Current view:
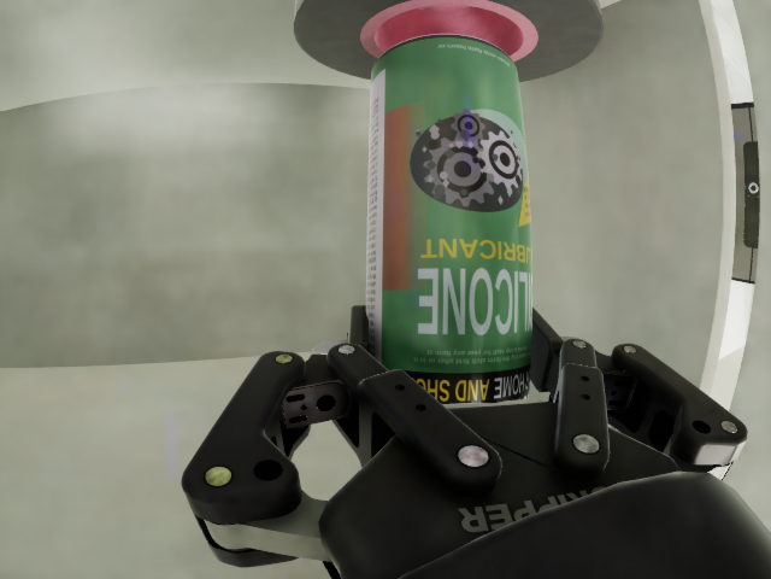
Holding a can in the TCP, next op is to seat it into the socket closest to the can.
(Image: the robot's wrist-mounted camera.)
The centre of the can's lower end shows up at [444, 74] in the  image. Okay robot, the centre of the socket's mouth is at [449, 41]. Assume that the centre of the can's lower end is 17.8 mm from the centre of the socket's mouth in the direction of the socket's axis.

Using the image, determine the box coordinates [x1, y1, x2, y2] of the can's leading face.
[373, 30, 514, 106]
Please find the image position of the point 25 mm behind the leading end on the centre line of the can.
[446, 121]
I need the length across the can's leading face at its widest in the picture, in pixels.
142
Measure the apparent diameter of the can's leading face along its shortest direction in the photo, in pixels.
76
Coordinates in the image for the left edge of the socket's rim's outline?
[376, 43]
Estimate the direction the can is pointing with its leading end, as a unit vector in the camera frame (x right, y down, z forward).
[0.01, -1.00, 0.03]
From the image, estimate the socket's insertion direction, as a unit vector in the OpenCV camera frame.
[0.00, -0.98, -0.18]
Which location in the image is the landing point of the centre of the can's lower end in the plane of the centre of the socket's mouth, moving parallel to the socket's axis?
[443, 40]
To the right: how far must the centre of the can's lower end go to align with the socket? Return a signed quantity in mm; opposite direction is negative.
+2.9
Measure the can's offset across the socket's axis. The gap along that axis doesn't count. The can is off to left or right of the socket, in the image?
Left
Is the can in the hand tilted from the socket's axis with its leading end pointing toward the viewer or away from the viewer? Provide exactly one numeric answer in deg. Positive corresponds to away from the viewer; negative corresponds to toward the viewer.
+12
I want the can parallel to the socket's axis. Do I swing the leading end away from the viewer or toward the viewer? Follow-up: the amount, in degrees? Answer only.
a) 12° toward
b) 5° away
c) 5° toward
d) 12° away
a
